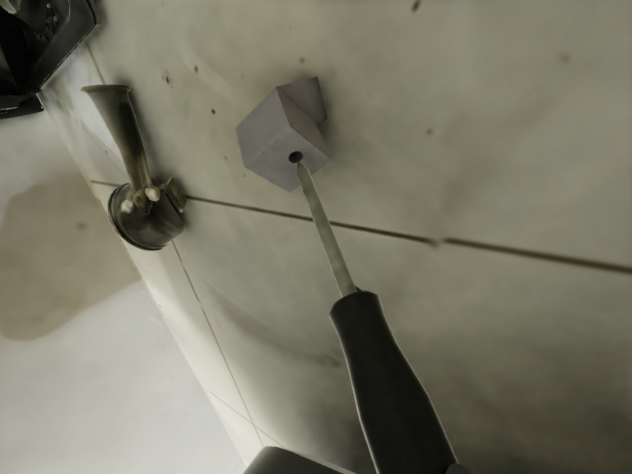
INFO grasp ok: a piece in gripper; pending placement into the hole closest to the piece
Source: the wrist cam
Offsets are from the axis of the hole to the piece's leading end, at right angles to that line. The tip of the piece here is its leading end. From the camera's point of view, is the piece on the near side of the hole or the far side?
The near side.
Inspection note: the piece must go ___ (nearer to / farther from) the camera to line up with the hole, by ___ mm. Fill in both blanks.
Farther from, 3.3 mm
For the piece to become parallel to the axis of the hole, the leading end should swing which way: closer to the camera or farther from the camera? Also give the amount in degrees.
0°
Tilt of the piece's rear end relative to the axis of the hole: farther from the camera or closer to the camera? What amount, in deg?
0°
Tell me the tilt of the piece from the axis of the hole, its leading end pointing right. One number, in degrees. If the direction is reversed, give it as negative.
-1
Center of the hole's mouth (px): (295, 157)
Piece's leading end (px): (298, 162)
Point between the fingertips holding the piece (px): (440, 468)
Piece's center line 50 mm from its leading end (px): (339, 269)
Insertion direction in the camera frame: [-0.27, -0.81, 0.52]
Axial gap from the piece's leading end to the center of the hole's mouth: 6.7 mm
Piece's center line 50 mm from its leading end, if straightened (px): (337, 269)
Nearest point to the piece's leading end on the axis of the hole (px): (299, 168)
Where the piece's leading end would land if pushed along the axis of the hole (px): (294, 151)
